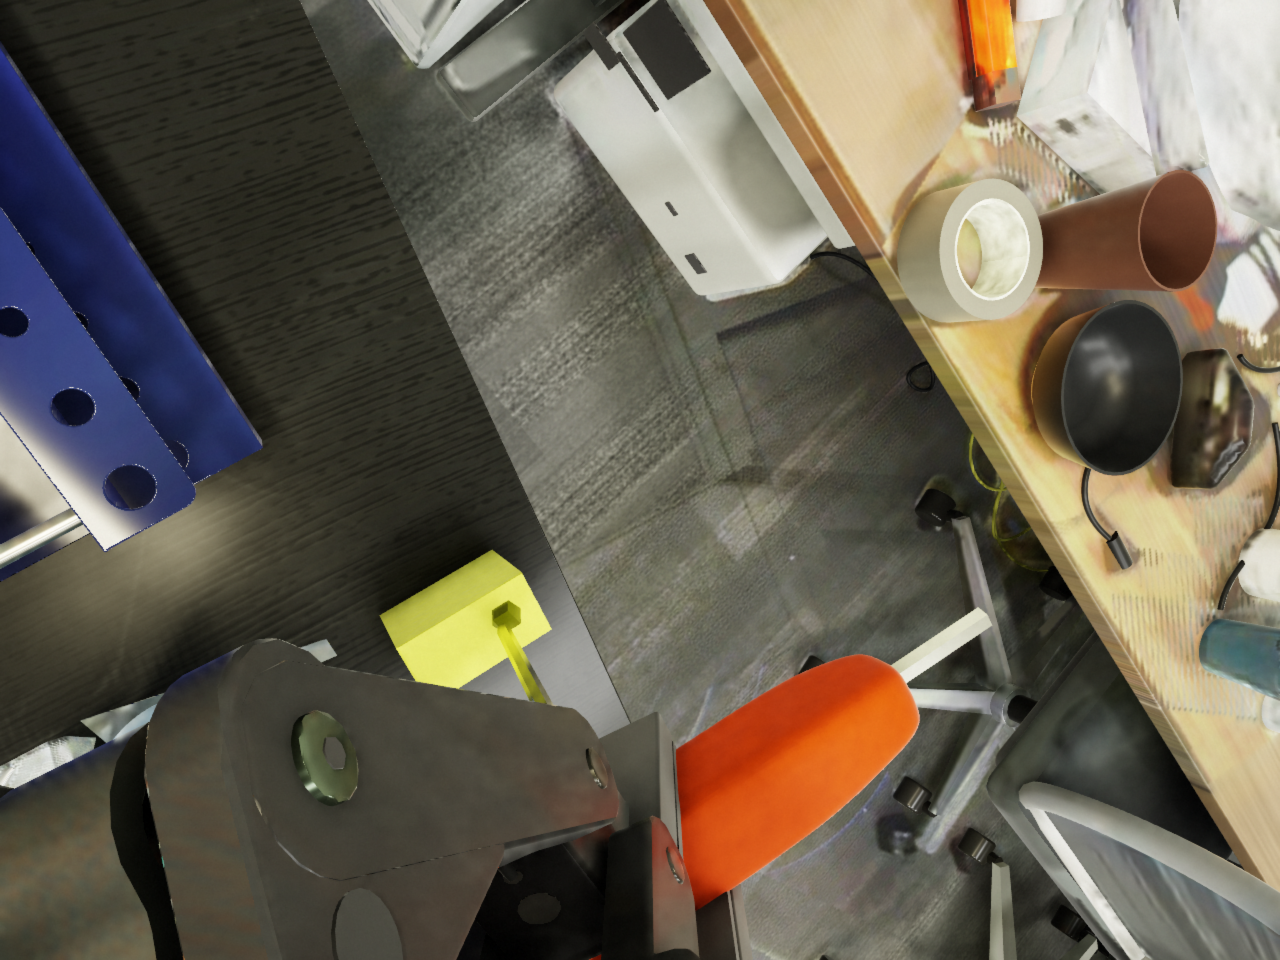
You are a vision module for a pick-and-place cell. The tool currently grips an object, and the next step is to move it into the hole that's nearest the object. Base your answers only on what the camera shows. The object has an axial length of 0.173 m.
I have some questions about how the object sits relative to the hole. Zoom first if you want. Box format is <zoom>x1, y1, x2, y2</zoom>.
<zoom>460, 600, 560, 700</zoom>
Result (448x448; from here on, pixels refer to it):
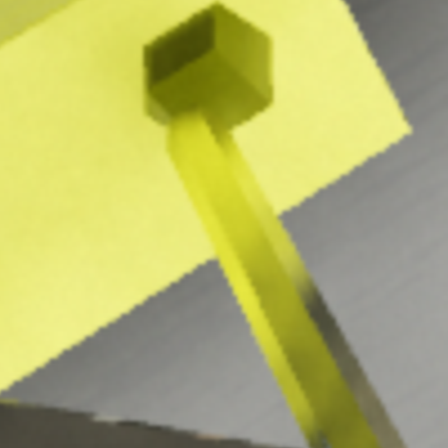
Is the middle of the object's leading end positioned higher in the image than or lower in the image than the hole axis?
lower
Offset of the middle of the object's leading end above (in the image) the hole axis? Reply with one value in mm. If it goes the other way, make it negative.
-4
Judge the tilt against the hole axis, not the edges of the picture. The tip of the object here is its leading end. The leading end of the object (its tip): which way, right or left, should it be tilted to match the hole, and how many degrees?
Left, 6°
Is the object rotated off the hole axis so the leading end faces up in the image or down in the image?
down
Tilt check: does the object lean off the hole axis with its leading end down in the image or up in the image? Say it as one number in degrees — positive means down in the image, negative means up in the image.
+5
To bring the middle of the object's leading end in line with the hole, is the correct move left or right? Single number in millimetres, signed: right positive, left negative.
+2
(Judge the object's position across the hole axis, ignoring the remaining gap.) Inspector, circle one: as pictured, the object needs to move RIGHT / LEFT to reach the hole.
Right
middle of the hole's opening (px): (208, 75)
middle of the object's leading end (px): (192, 132)
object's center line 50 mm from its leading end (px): (320, 290)
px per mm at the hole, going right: 13.3
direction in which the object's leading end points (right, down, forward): [-0.31, -0.03, 0.95]
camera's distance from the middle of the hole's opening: 29.3 cm
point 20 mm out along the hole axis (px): (285, 151)
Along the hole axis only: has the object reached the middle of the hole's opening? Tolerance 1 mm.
yes
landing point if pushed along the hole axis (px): (189, 129)
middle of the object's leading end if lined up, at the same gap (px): (211, 78)
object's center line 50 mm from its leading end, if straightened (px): (402, 354)
